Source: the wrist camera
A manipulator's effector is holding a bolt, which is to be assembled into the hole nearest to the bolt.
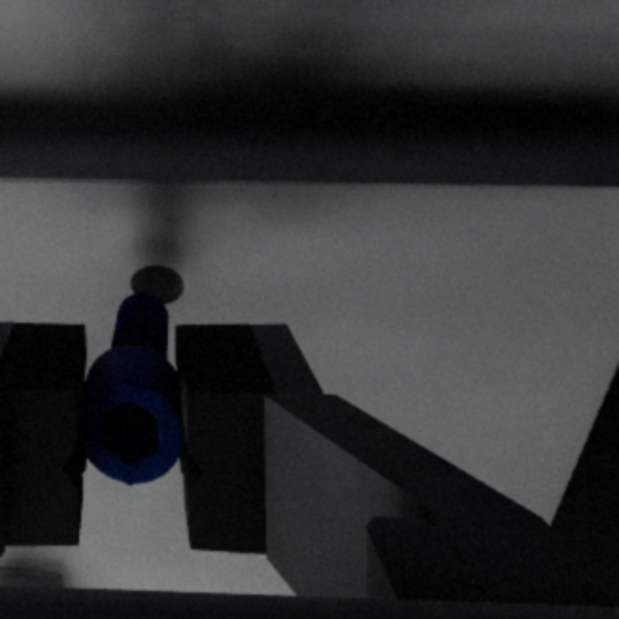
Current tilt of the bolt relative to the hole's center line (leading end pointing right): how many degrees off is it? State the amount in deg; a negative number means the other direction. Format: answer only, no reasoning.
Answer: 2
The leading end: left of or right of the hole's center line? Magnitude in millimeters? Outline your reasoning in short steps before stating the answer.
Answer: Leading end at (143, 315), hole at (157, 285)
Gap along the axis ≈ 6.5 mm
Pushed straight in, it lands at (144, 284)
Its miss has a component of 12.8 px left
Scale that way ≈ 5.84 px/mm
Offset = 12.8 / 5.84 = 2.2 mm
Final answer: 2.2 mm left
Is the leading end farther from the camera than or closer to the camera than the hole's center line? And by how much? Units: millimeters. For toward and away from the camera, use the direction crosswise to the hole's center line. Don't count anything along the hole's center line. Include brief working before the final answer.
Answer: Leading end at (143, 315), hole at (157, 285)
Gap along the axis ≈ 6.5 mm
Pushed straight in, it lands at (144, 284)
Its miss has a component of 0.4 px closer to the camera
Scale that way ≈ 4.22 px/mm
Offset = 0.4 / 4.22 = 0.1 mm
Final answer: 0.1 mm closer
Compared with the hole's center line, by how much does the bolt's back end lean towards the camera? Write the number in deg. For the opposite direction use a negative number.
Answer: 23
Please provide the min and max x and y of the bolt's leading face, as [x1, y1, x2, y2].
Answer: [117, 290, 168, 340]
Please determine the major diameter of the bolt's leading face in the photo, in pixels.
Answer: 52
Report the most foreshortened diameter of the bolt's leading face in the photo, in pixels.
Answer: 48
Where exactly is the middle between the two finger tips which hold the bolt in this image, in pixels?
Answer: (131, 368)
